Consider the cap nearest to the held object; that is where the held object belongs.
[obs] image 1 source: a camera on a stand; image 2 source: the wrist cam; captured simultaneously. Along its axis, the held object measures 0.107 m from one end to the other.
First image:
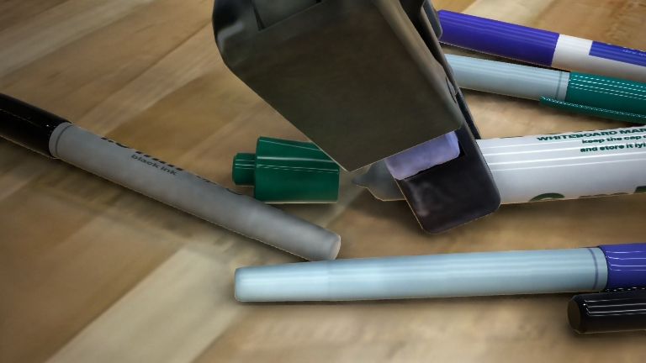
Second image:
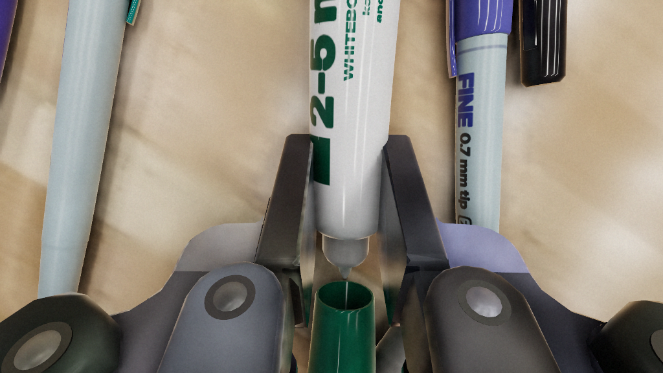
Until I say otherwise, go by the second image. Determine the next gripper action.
Tilt the held object's tail end 8 deg away from the camera, pivoting on its leading end. Move the held object 2.3 mm towards the camera. Then guide it straight in.
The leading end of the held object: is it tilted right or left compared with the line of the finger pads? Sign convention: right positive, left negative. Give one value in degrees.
-1
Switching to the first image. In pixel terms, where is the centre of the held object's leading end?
x=351, y=181
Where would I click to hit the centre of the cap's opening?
x=338, y=174
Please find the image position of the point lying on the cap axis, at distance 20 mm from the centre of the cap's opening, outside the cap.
x=412, y=177
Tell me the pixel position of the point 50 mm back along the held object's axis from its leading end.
x=538, y=167
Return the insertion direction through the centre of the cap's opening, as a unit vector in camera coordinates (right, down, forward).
[-1.00, -0.05, 0.00]
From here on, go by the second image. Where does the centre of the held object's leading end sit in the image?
x=344, y=277
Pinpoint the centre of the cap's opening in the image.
x=344, y=294
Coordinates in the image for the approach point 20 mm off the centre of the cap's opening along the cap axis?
x=348, y=221
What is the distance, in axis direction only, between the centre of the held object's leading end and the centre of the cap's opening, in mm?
3.7 mm
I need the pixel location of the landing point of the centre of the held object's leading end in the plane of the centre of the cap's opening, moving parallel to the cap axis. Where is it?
x=344, y=290
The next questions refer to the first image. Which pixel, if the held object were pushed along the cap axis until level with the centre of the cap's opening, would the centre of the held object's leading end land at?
x=338, y=180
